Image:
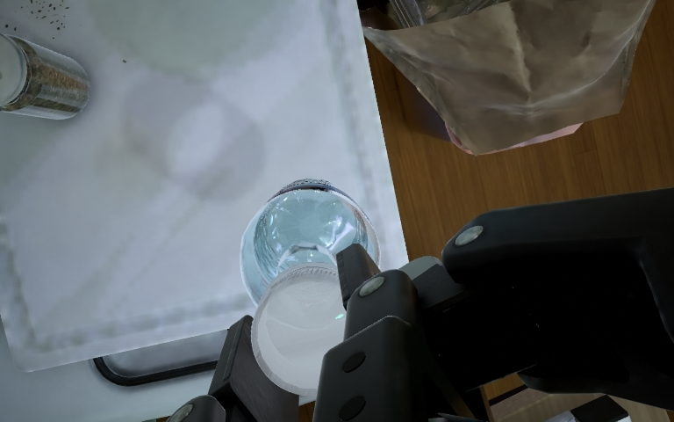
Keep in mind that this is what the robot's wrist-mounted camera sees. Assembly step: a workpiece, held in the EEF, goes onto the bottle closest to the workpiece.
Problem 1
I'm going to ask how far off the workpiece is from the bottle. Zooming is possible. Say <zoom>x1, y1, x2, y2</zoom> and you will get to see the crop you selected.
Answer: <zoom>220, 110, 510, 400</zoom>
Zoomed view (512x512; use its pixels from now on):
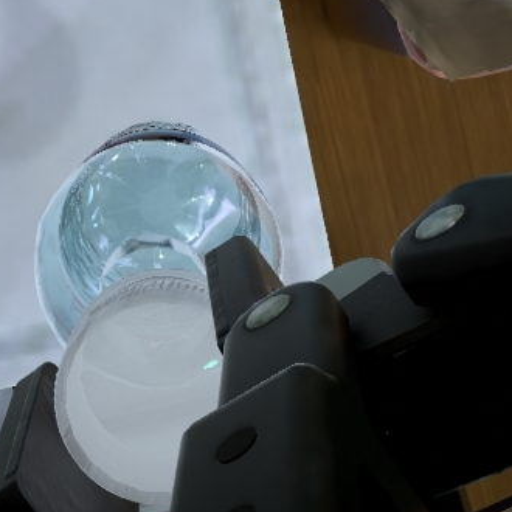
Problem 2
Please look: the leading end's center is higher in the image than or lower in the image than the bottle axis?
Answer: higher
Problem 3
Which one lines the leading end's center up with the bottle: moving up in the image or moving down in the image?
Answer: down
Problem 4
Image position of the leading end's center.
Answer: (168, 370)
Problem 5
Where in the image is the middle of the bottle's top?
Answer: (154, 304)
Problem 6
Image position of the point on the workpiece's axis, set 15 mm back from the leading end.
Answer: (161, 403)
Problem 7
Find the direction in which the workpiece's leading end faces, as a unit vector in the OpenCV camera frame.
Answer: [0.02, -0.08, 1.00]
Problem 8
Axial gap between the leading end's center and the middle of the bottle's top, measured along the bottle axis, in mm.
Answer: Hard to tell from nearly end-on: about 57 to 79 mm. A side view would help.
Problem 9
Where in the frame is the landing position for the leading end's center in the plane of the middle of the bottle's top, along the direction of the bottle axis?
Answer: (168, 272)
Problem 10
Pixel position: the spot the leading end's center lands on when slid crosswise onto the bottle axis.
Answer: (147, 418)
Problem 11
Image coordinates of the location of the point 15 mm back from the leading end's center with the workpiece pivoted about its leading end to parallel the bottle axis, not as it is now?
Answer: (168, 405)
